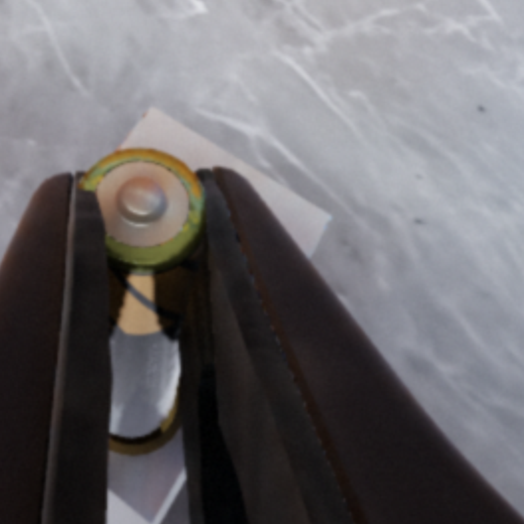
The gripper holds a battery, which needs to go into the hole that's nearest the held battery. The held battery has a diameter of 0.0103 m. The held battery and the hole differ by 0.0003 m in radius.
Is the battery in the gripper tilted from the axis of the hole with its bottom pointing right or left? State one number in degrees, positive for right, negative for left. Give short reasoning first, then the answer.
Bottom at (129, 390)
30 mm back along its center line: (136, 277)
If it were straight, that would be at (142, 299)
The difference has a component of 4.7 px left
At about 11.52 px/mm, that's 4.7 / 11.52 = 0.4 mm
Its back end leans asin(0.4 / 30) = 1° that way, so its bottom points right
=> 1
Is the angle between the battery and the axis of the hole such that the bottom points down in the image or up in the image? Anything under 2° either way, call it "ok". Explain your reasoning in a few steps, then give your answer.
Bottom at (129, 390)
30 mm back along its center line: (136, 277)
If it were straight, that would be at (142, 299)
The difference has a component of 22.7 px up in the image
At about 11.52 px/mm, that's 22.7 / 11.52 = 2.0 mm
Its back end leans asin(2.0 / 30) = 4° that way, so its bottom points down in the image
=> down
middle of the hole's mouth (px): (131, 392)
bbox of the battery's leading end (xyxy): [84, 344, 174, 439]
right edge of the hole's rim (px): (178, 392)
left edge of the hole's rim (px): (84, 392)
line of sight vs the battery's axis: 17°
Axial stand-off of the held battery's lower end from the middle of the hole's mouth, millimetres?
Hard to tell from nearly end-on: roughly 0 to 4 mm. A side view would help.
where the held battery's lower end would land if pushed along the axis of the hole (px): (129, 395)
